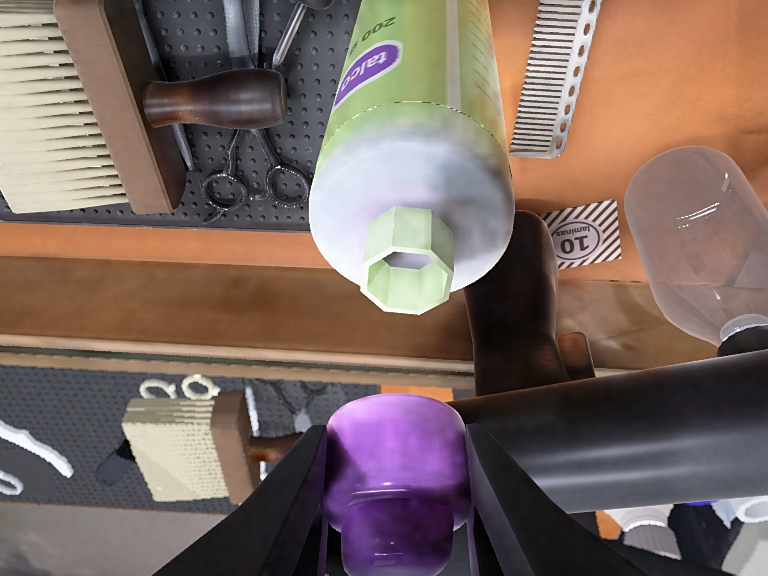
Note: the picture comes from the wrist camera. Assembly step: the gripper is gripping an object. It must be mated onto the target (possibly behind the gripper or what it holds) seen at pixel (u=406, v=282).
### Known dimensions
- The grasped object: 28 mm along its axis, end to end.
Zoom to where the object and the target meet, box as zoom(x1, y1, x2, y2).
zoom(270, 126, 720, 576)
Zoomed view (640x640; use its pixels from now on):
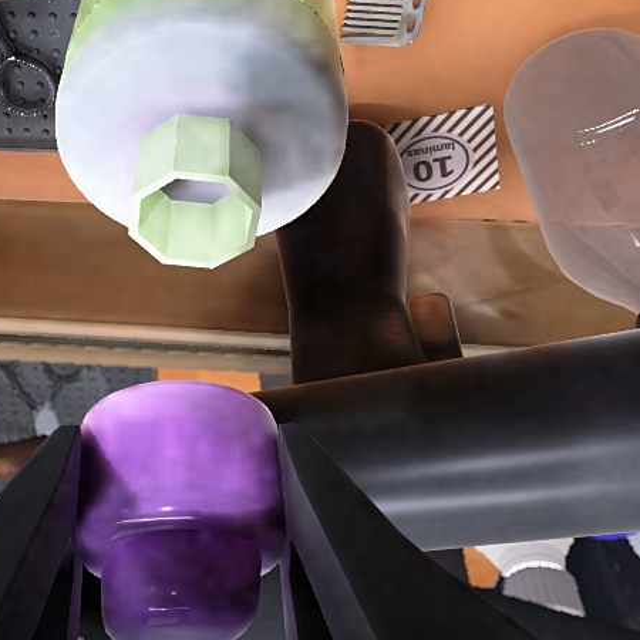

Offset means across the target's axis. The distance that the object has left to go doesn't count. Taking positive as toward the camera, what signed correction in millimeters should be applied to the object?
+7.3 mm

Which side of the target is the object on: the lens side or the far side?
the far side

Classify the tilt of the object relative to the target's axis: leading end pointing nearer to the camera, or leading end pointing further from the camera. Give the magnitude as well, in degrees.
nearer, 4 deg

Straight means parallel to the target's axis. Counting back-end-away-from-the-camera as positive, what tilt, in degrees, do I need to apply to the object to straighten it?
-4 degrees

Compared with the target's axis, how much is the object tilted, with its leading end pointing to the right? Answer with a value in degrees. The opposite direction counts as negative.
-5

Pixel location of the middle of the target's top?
[193, 222]

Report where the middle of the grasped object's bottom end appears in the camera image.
[177, 429]

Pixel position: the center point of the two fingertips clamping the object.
[179, 459]

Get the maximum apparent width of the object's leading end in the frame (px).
197 px

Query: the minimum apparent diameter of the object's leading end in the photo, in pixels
99 px

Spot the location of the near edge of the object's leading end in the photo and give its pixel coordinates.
[182, 375]

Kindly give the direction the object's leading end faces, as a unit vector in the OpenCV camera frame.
[-0.01, -0.74, 0.67]

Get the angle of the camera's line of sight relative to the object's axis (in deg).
61 deg

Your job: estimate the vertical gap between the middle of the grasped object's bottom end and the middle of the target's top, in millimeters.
34.4 mm

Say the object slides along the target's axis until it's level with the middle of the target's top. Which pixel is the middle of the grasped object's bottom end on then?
[190, 254]
